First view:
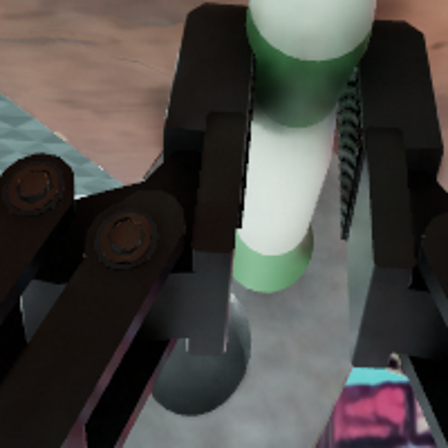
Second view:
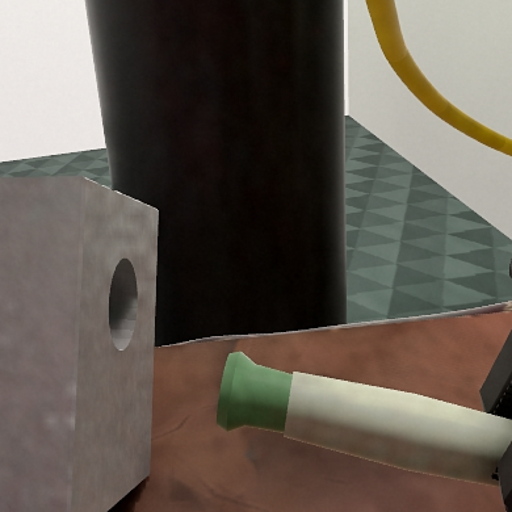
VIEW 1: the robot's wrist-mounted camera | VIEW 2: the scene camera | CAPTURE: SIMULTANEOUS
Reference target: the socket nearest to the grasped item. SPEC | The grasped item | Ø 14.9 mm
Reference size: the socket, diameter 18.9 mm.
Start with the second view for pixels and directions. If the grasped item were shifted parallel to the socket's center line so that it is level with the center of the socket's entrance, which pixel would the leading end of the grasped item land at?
(115, 379)

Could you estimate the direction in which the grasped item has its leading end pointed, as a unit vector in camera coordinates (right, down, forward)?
[-0.94, -0.14, 0.30]

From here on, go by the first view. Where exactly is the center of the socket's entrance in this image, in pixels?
(195, 345)

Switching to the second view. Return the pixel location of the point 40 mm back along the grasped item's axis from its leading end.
(454, 441)

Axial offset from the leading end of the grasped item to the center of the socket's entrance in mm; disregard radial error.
21.7 mm

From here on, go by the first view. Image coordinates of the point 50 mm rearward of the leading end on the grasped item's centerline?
(296, 85)

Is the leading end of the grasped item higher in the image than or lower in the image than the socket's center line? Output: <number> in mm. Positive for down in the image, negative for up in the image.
-10.9

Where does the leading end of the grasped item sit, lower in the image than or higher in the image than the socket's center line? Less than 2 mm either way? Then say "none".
Higher

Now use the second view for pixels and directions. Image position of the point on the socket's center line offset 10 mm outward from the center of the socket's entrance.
(170, 306)

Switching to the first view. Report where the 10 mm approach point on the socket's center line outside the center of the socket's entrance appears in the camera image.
(194, 336)

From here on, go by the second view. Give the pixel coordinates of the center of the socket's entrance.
(123, 303)

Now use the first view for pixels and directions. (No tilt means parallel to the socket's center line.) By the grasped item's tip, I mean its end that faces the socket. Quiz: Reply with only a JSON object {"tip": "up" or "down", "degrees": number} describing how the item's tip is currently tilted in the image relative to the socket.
{"tip": "down", "degrees": 9}

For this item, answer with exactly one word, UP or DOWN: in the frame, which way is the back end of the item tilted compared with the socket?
UP

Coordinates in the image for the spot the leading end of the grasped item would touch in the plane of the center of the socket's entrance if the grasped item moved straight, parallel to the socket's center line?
(261, 272)

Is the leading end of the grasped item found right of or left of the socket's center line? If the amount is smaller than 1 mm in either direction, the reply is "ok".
Right

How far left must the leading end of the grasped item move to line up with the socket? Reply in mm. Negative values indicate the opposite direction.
10.6

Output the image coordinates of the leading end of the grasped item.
(266, 244)

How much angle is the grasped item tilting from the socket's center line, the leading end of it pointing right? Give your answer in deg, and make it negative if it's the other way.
-1

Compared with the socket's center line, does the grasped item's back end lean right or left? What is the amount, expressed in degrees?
Right, 1°

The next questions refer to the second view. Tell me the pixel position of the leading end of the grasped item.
(223, 388)

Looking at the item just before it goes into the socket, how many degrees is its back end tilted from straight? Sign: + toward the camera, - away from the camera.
-4°

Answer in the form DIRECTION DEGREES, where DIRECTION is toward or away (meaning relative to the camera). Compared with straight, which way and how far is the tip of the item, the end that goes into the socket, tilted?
toward 4
